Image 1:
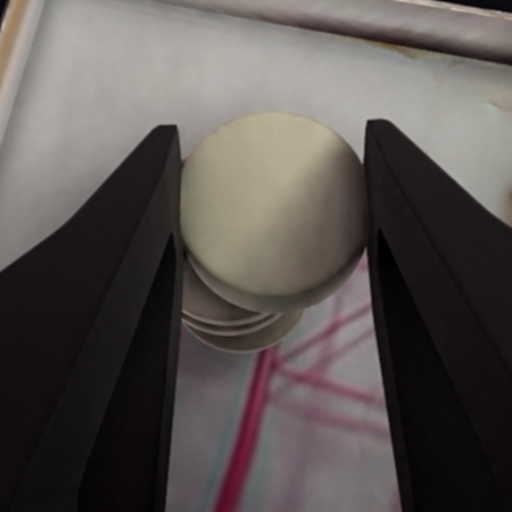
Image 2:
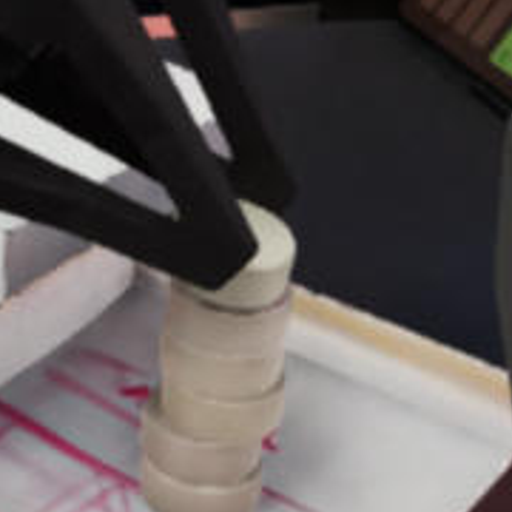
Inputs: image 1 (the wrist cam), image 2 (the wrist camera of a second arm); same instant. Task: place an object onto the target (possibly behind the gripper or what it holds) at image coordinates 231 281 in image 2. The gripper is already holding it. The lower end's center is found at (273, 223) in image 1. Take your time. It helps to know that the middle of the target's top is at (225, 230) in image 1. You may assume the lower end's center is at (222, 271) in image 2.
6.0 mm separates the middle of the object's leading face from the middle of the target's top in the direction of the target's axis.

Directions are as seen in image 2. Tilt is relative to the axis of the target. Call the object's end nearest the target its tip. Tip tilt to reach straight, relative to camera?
3° toward the camera.

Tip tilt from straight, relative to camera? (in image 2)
3° away from the camera.

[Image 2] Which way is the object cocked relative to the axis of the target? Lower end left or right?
left

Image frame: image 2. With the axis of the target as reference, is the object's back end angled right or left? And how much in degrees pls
right, 9°

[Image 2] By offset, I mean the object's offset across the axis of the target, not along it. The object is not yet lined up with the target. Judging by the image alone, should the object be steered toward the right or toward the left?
Toward the right

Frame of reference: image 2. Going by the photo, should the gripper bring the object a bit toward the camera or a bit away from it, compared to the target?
A bit away from the camera, 7 mm.

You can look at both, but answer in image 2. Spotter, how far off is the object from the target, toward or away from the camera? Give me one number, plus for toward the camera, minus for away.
+7 mm

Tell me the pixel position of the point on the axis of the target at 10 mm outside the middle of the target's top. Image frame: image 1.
(221, 218)

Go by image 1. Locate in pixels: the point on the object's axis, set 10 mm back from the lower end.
(272, 197)

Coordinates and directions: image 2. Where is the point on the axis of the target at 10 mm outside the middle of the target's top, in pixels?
(235, 239)

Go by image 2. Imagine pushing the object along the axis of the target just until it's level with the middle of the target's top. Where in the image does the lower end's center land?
(220, 297)

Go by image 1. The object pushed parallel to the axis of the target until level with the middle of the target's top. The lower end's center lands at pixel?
(273, 229)
